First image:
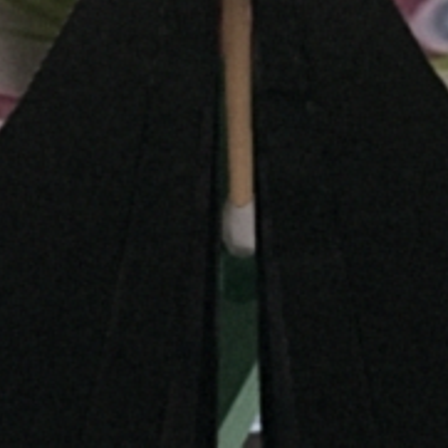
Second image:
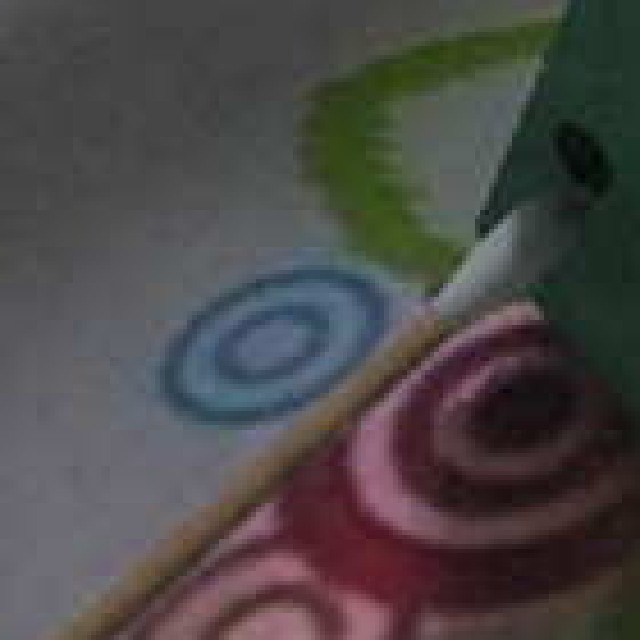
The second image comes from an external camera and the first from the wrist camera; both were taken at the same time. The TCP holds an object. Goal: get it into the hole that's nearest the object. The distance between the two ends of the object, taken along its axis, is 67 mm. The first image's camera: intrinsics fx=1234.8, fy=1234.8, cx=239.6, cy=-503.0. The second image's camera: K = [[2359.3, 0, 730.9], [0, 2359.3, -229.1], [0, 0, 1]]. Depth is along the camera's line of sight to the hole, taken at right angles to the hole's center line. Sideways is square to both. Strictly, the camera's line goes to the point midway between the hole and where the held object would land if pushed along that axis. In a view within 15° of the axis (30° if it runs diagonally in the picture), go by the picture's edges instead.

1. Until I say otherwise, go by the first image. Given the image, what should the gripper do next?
Swing the object's rear end 7.2 deg toward the bottom of the picture, pivoting on its leading end. Shift the object 2.4 mm toward the bottom of the picture. Then slide it straight in.
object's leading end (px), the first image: x=242, y=245
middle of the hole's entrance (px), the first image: x=241, y=274
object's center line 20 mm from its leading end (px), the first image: x=239, y=157
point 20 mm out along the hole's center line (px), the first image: x=243, y=218
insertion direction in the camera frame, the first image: [-0.01, 0.70, 0.71]
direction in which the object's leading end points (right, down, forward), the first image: [0.01, 0.79, 0.62]
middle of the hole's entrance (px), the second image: x=583, y=159
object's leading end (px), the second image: x=580, y=197
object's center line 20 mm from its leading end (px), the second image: x=338, y=413
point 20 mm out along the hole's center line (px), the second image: x=324, y=338
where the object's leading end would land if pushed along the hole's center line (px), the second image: x=589, y=191
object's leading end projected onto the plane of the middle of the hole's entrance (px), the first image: x=242, y=247
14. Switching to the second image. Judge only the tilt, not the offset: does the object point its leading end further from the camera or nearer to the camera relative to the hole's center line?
nearer
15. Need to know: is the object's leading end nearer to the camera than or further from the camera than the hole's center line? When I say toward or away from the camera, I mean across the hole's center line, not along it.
further
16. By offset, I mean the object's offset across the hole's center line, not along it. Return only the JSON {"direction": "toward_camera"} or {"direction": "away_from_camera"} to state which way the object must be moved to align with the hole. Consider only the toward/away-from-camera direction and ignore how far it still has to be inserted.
{"direction": "toward_camera"}
